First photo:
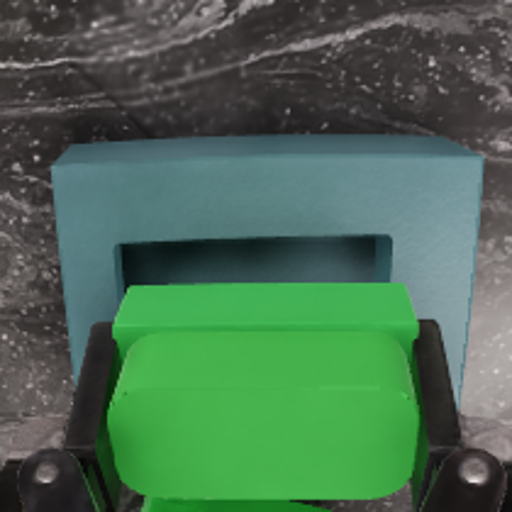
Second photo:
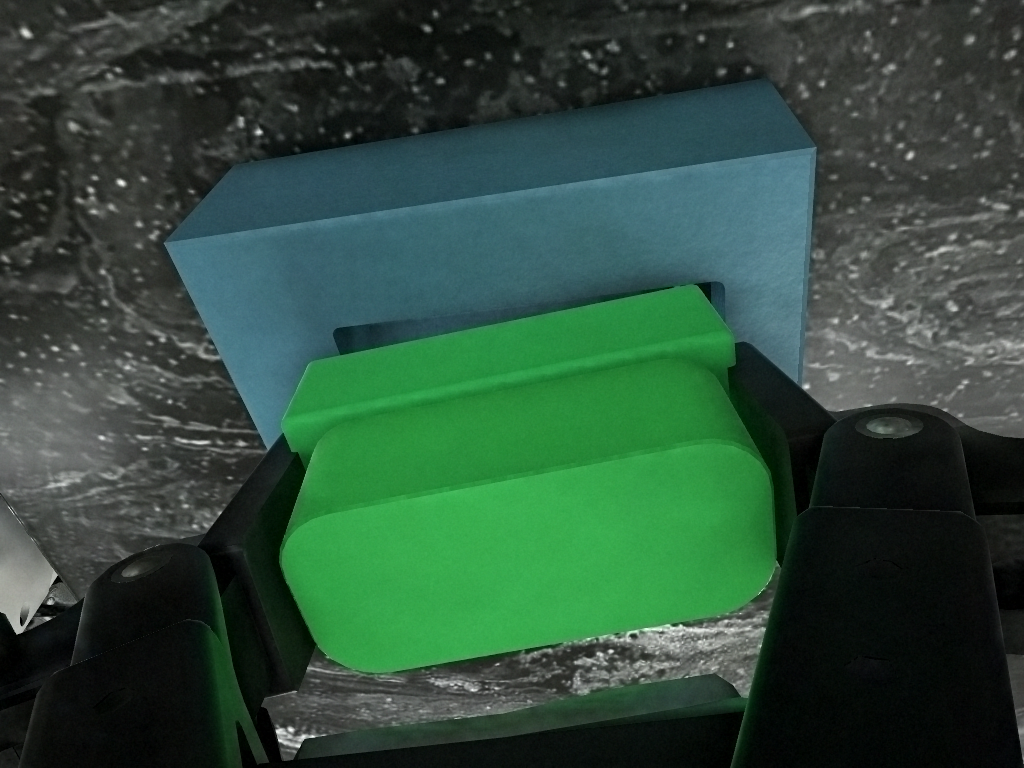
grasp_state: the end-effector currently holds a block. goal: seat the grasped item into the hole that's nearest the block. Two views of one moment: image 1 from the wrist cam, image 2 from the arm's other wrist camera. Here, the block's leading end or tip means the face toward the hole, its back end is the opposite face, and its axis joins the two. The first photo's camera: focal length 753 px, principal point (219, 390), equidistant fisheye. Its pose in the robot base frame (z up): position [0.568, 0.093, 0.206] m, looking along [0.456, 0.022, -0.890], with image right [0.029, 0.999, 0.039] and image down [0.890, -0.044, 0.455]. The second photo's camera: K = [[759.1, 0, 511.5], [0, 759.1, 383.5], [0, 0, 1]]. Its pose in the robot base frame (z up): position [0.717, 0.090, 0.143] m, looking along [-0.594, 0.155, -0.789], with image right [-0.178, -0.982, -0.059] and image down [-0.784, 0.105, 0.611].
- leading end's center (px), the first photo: (267, 342)
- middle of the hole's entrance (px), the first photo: (255, 306)
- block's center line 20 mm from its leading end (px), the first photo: (265, 391)
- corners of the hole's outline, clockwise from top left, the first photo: (112, 243), (393, 234), (385, 366), (124, 377)
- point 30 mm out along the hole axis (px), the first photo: (267, 358)
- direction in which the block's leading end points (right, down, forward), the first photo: [0.08, -0.57, 0.82]
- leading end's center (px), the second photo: (518, 406)
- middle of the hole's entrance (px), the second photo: (536, 387)
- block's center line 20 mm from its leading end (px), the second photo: (524, 477)
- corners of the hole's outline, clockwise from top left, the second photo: (330, 328), (725, 280), (727, 442), (385, 473)
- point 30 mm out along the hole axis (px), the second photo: (529, 510)
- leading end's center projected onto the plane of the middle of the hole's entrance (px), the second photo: (521, 367)
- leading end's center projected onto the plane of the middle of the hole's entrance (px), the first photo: (263, 324)

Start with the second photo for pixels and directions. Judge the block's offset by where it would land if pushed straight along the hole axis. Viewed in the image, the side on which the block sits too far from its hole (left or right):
Left

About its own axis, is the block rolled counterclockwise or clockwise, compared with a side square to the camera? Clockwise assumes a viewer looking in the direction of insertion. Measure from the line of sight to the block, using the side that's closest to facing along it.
counterclockwise

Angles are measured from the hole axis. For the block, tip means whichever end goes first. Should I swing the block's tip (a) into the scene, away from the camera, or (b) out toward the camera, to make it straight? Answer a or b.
b

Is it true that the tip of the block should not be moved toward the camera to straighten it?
No

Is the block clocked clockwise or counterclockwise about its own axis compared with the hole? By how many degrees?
1° counterclockwise

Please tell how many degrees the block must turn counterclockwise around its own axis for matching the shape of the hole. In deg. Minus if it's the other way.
-1

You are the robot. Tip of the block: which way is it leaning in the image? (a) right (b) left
b

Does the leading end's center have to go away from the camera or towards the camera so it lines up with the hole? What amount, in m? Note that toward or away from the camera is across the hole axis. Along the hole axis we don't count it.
0.0043 m away

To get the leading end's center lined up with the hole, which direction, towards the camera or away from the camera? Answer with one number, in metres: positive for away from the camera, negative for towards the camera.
0.0043
